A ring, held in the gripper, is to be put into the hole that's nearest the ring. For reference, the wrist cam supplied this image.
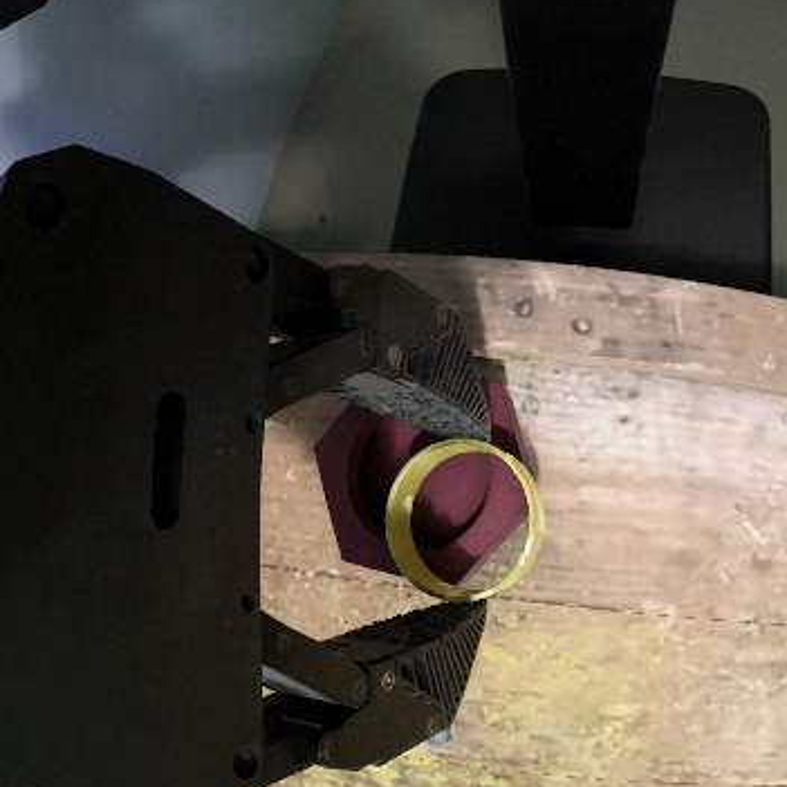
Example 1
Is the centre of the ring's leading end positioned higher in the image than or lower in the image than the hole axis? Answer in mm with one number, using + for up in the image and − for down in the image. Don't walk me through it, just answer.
-17.3

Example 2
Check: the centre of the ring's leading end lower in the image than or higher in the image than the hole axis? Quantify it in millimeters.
17.3 mm lower

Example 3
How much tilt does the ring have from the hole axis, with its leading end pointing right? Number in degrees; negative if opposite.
4.3

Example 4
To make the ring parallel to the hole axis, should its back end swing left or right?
right

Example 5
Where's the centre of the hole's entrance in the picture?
(417, 472)

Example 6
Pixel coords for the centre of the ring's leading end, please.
(473, 520)

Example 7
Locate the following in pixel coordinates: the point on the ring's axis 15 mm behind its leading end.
(461, 520)

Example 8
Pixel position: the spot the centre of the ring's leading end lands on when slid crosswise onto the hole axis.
(413, 471)

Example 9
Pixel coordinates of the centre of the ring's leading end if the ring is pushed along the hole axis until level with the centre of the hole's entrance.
(475, 520)
